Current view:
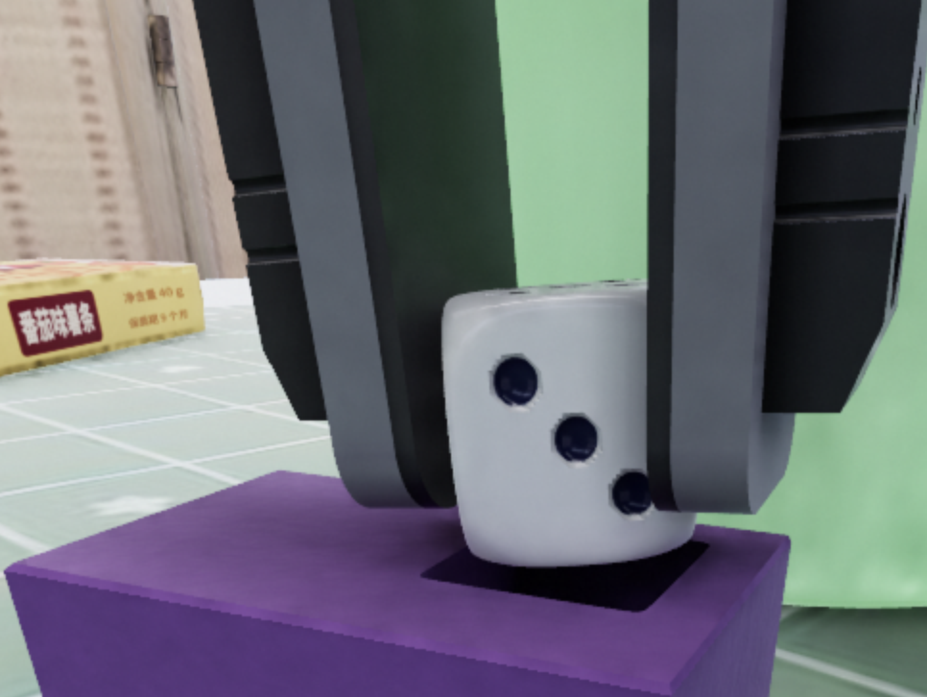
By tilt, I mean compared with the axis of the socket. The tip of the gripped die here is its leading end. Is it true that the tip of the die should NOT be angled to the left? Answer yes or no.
no
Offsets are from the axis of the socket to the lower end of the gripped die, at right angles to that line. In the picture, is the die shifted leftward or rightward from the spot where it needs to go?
It's shifted rightward.
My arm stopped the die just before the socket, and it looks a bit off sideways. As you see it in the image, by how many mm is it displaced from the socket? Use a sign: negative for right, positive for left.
-1 mm
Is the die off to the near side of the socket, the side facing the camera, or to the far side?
far
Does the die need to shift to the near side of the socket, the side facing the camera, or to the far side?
near
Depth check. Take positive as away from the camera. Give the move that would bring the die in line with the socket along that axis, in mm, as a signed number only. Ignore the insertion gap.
-1
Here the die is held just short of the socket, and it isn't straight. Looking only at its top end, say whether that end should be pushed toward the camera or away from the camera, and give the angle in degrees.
Toward the camera, 2°
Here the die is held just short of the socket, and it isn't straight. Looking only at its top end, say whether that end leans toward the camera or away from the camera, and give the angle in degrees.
Away from the camera, 2°
